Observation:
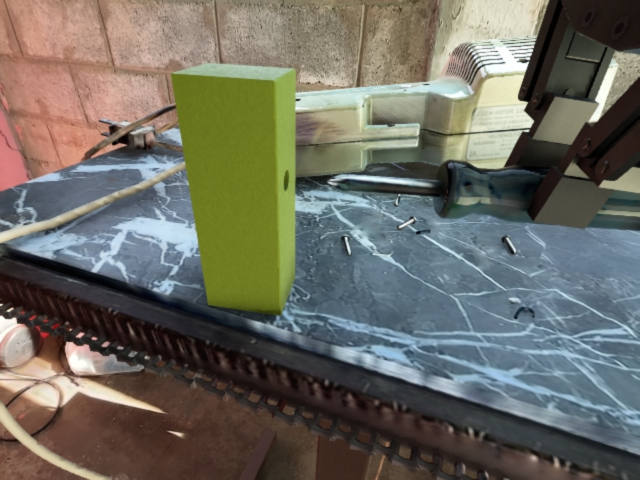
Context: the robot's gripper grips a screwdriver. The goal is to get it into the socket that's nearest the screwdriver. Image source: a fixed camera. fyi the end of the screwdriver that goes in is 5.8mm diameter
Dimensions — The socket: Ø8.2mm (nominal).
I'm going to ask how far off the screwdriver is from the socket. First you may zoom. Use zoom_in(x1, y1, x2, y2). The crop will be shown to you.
zoom_in(250, 100, 420, 270)
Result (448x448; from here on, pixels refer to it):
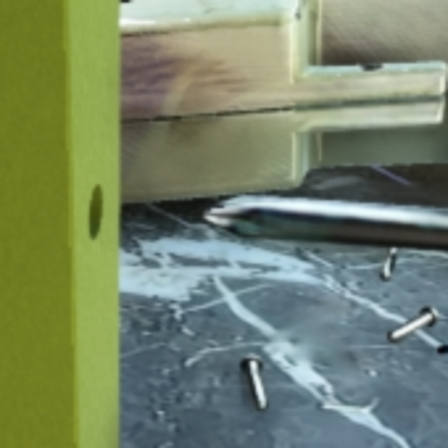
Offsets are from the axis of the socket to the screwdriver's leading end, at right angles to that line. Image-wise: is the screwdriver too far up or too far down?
Too far up
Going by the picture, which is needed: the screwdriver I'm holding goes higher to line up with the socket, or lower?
lower
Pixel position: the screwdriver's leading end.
(203,213)
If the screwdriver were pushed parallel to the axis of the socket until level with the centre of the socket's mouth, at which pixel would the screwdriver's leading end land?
(84,201)
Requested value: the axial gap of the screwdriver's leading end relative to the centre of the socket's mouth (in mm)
17
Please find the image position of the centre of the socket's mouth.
(95,212)
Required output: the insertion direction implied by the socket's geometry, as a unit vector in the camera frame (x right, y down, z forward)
[-0.98, -0.12, 0.12]
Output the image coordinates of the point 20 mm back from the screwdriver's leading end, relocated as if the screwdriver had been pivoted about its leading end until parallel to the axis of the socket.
(352,228)
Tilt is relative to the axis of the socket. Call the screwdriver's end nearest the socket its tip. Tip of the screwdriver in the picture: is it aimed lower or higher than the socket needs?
lower
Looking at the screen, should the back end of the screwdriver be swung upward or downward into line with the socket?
downward
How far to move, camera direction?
7 mm away from the camera.
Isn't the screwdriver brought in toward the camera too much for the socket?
Yes
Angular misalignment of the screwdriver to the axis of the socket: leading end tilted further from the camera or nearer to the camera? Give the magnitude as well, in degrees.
7 degrees nearer
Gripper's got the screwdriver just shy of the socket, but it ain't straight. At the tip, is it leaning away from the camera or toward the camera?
Toward
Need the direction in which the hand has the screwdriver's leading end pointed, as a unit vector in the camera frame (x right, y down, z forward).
[-1.00, -0.07, 0.00]
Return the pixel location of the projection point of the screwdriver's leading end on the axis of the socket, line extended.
(208,224)
